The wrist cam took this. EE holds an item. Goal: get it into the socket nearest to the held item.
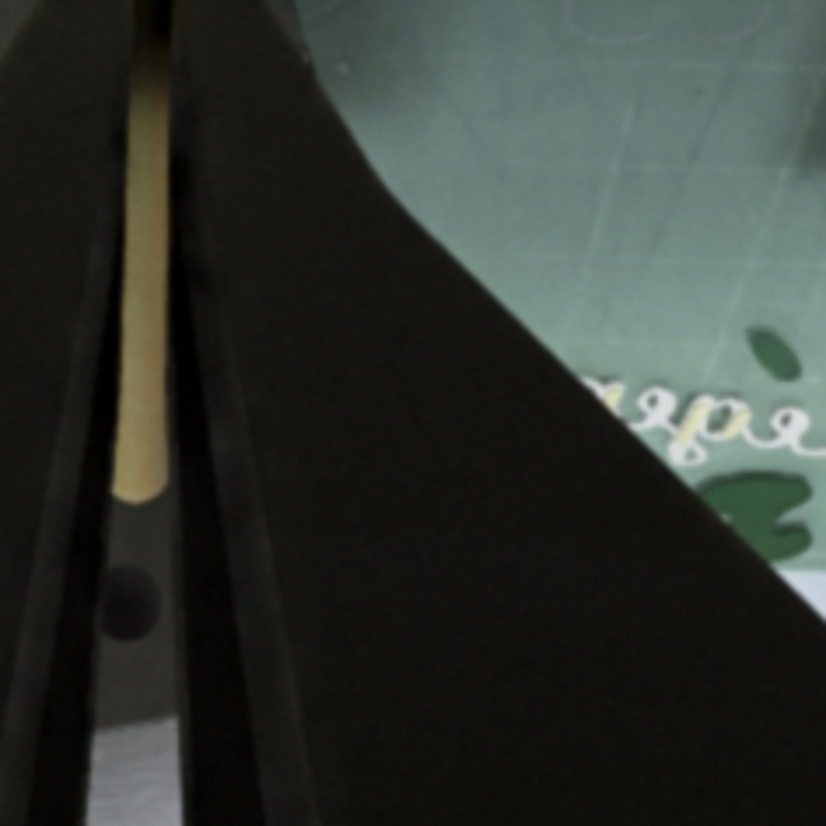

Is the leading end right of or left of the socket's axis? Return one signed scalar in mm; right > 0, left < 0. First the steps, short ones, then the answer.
Leading end at [135, 471], socket at [126, 602]
Gap along the axis ≈ 19.7 mm
Pushed straight in, it lands at [133, 579]
Its miss has a component of 7.0 px right
Scale that way ≈ 11.57 px/mm
Offset = 7.0 / 11.57 = 0.6 mm
Answer: +0.6
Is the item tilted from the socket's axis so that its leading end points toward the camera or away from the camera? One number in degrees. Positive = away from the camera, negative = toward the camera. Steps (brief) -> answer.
If it were straight, the item would be seen about 25° from end-on
It's seen about 25° from end-on
Its tail end leans 25 - 25 = 0°
Answer: 0
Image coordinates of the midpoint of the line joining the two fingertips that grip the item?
[151, 12]
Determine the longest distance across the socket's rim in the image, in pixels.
78 px
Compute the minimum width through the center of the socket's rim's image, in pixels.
71 px
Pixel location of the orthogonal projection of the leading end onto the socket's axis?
[127, 495]
